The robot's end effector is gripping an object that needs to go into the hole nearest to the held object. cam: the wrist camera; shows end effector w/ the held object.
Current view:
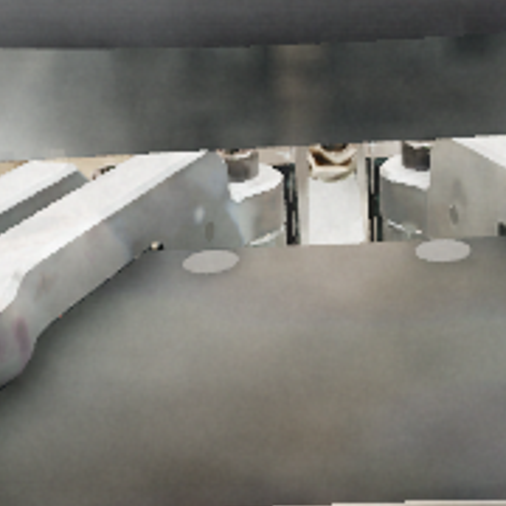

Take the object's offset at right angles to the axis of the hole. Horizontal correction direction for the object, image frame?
right
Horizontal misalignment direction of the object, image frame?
left
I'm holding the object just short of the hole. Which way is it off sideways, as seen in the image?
Left.
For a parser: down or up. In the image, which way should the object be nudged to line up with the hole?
down
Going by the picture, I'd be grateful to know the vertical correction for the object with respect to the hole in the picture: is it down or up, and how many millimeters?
Down, 2 mm
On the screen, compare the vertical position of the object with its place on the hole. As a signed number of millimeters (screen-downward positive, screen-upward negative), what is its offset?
-2 mm
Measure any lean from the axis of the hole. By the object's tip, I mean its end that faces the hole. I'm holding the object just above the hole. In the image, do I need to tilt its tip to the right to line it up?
No
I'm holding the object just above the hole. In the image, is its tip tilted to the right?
Yes
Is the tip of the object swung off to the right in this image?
Yes.
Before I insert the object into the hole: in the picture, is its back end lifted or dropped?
Dropped
